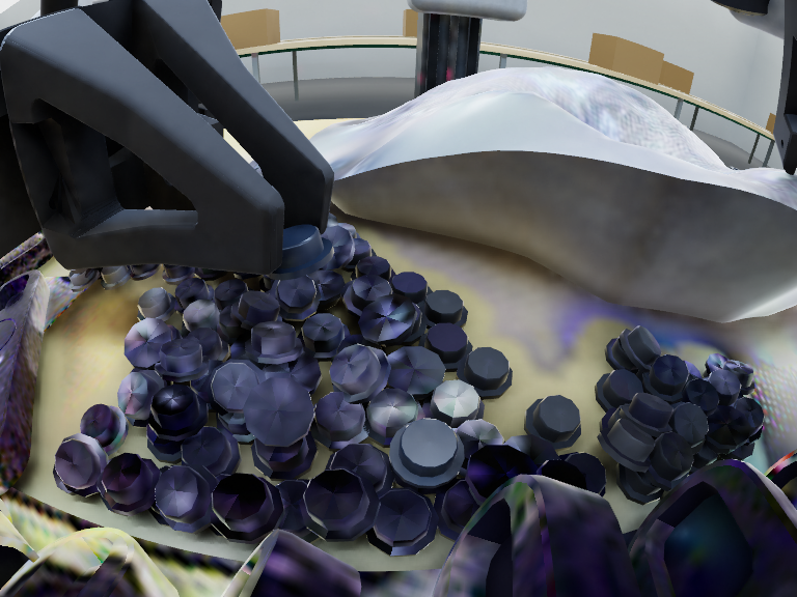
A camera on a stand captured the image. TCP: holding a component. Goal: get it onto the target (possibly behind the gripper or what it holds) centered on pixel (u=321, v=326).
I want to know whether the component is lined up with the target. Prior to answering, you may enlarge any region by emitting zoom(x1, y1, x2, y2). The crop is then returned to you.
zoom(200, 210, 430, 440)
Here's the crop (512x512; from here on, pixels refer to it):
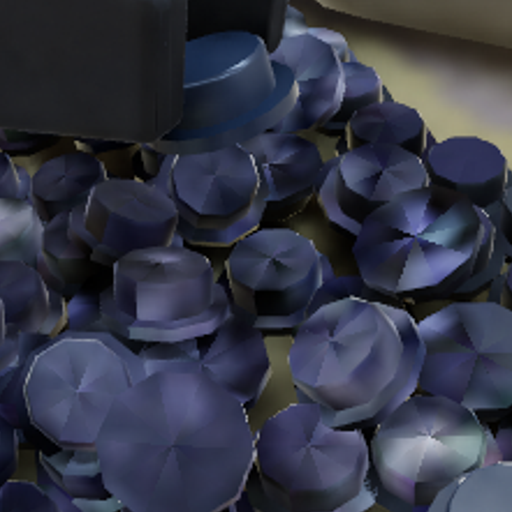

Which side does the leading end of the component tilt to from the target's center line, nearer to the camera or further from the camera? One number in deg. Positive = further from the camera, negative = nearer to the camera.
-9

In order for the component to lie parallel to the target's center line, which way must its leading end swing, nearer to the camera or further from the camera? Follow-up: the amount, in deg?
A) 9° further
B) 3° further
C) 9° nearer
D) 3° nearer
A

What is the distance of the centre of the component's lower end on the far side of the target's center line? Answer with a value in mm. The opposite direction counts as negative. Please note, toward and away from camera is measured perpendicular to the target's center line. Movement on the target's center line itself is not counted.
-5.4

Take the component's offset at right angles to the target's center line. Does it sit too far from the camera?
No.

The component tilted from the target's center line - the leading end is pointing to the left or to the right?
Right

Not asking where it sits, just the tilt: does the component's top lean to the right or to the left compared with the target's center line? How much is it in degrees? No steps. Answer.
Left, 9°
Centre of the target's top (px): (271, 257)
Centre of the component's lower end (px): (220, 111)
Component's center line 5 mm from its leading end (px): (202, 56)
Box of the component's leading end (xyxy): [145, 73, 297, 156]
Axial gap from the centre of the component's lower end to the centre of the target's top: 22.6 mm
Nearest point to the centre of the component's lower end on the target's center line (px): (245, 72)
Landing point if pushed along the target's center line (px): (254, 299)
